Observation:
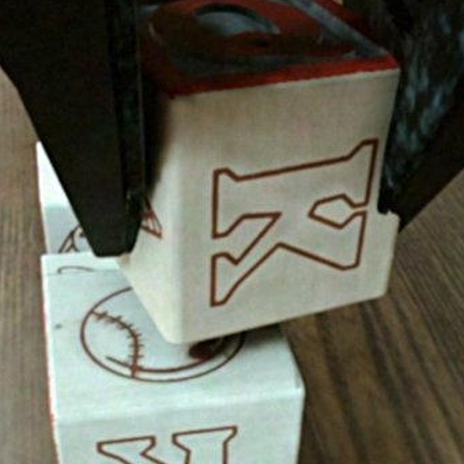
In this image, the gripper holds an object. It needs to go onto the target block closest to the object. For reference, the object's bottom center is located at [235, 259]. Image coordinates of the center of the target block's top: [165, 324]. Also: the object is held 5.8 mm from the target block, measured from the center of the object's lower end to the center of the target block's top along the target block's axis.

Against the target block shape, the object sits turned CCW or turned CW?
CCW
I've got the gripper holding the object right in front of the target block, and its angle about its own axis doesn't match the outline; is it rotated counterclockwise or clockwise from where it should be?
It's rotated 13° counterclockwise from where it should be.
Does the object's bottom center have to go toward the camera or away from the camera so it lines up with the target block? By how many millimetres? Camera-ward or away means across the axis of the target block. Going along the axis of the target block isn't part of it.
Toward, 6.6 mm
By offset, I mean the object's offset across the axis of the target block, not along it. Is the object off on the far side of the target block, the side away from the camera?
Yes
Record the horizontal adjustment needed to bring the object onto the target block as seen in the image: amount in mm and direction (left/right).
9.0 mm left
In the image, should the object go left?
Yes
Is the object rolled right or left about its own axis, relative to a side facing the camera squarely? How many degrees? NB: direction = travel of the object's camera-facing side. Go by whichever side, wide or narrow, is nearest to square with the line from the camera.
Right, 26°
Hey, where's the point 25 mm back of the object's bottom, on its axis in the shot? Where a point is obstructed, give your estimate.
[243, 69]
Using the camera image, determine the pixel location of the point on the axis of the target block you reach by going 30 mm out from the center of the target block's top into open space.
[157, 99]
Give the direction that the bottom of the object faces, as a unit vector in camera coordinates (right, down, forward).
[-0.08, 0.75, 0.66]
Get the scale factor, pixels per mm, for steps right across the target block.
7.8
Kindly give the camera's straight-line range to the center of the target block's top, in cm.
11.4 cm
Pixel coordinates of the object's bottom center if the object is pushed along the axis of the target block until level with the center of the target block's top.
[233, 295]
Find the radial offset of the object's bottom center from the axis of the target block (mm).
11.2 mm
